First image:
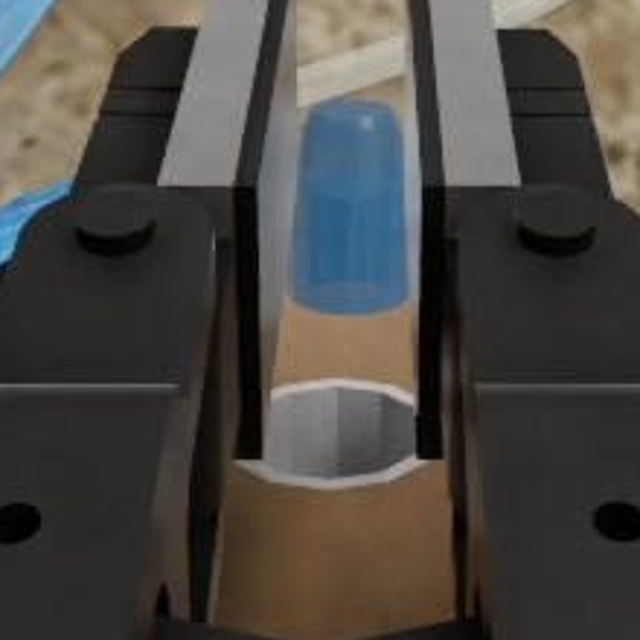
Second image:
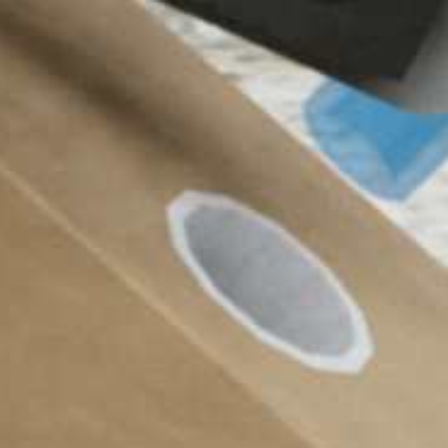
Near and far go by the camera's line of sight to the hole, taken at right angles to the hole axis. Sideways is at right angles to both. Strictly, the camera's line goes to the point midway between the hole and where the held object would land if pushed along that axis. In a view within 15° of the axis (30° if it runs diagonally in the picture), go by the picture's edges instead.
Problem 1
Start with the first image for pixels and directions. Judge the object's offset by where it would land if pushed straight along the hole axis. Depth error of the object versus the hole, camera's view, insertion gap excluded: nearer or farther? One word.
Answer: nearer

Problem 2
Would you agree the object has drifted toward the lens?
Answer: Yes

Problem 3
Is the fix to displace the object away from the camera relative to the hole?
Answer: Yes

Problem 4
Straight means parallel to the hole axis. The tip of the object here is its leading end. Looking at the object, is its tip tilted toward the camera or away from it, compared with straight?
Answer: toward

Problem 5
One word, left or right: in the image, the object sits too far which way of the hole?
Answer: right

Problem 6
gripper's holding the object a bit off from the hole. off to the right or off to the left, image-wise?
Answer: to the right

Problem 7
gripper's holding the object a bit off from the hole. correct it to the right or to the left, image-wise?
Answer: to the left
